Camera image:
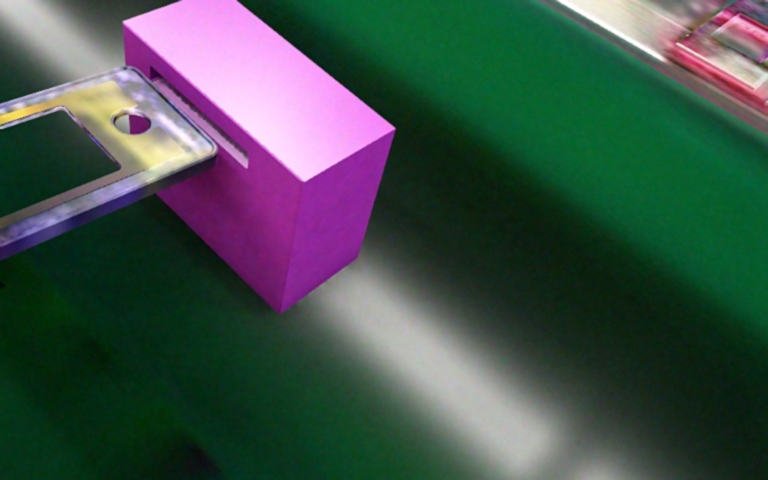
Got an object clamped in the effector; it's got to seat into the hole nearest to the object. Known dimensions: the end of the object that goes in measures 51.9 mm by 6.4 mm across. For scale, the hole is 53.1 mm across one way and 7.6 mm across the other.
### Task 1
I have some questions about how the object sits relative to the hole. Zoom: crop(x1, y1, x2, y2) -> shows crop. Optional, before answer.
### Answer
crop(10, 0, 340, 330)
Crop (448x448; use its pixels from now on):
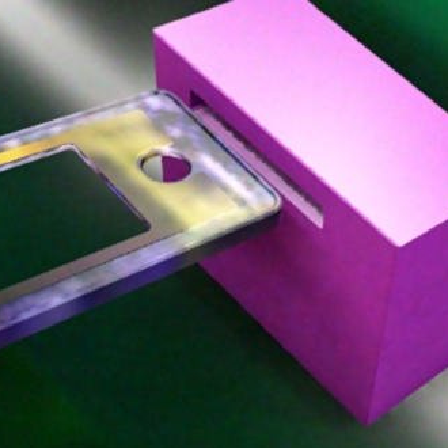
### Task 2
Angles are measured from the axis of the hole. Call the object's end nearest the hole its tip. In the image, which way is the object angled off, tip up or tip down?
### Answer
Tip down
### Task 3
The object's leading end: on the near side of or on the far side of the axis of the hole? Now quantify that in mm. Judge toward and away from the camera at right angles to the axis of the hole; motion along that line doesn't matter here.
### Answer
far side, 1.4 mm
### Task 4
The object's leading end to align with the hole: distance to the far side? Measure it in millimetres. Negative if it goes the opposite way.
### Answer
-1.4
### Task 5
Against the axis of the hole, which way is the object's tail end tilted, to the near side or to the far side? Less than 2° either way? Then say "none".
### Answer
none
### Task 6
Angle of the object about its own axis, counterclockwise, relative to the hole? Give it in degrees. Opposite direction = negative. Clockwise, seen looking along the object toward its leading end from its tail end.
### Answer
0
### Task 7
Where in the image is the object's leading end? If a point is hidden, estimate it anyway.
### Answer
(226, 151)
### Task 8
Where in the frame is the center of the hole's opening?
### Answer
(254, 157)
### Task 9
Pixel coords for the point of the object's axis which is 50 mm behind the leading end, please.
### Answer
(34, 223)
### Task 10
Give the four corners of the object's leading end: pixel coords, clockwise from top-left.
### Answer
(169, 86), (288, 200), (285, 220), (169, 106)
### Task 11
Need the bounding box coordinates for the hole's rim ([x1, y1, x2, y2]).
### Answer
[189, 88, 324, 230]
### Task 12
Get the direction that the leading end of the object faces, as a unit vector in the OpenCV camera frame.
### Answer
[0.68, -0.42, 0.60]
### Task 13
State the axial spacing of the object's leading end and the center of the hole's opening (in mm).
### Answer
5.6 mm
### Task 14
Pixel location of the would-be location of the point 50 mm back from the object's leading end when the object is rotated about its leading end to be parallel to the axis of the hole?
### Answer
(39, 236)
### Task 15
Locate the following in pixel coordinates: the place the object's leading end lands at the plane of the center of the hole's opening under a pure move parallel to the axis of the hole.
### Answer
(244, 143)
